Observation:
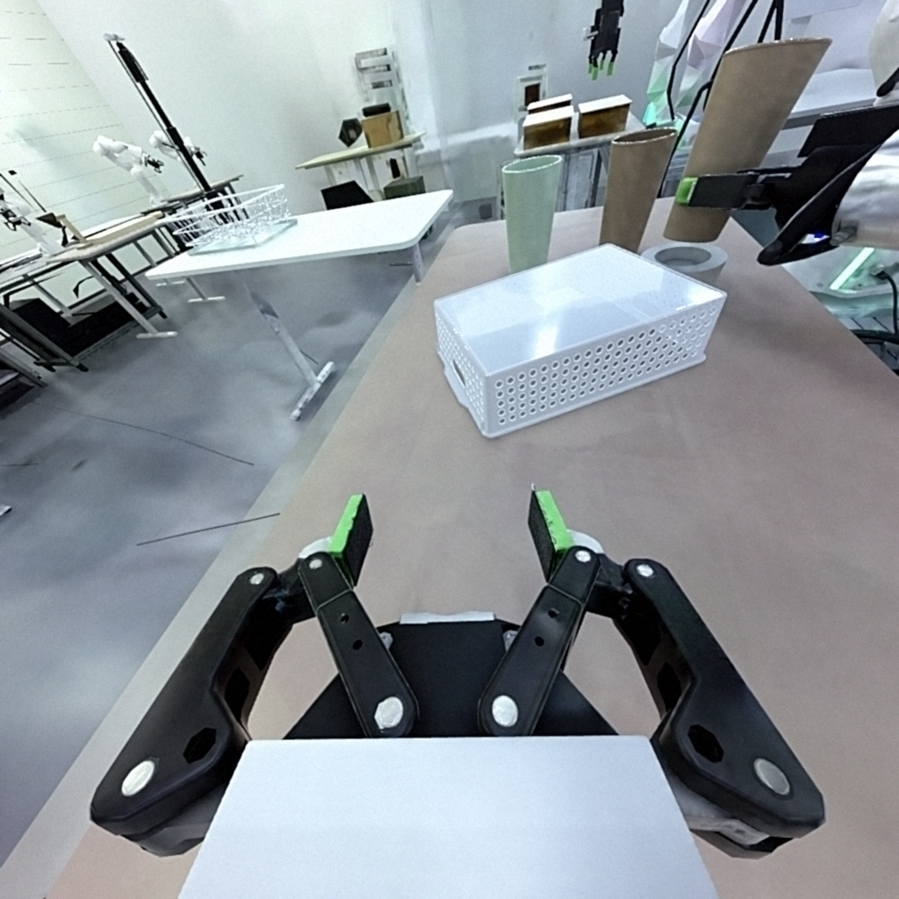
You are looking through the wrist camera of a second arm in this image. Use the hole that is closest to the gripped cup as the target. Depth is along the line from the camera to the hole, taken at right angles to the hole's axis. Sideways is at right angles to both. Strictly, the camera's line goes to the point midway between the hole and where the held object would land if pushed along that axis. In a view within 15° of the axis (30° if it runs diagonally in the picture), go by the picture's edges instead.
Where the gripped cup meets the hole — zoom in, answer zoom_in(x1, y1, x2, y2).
zoom_in(550, 0, 880, 330)
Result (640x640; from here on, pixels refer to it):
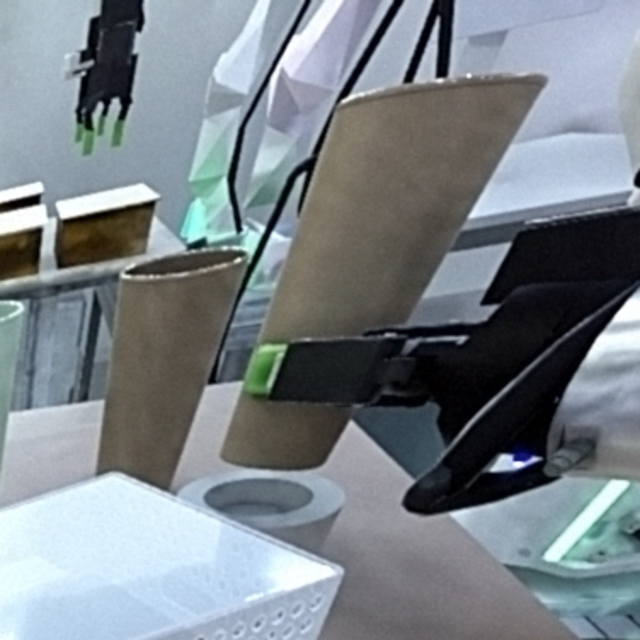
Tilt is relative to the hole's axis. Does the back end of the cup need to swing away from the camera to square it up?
No
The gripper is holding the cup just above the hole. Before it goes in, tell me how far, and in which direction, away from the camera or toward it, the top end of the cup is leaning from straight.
9 degrees, away from the camera
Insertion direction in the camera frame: [0.17, 0.62, 0.76]
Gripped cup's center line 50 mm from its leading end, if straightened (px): (303, 372)
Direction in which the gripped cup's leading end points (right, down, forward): [0.03, 0.70, 0.71]
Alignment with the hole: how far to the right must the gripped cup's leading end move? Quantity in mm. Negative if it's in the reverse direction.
+0.5
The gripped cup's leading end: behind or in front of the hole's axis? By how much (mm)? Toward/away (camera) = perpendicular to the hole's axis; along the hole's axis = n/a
Unclear from this view: somewhere between 14.0 mm in front and 1.0 mm in front. I'd look again from closer, or from another side.
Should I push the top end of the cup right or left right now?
Left
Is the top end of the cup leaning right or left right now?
Right
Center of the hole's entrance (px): (256, 496)
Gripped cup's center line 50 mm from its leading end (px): (310, 370)
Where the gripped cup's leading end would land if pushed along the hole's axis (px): (255, 497)
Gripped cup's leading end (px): (269, 461)
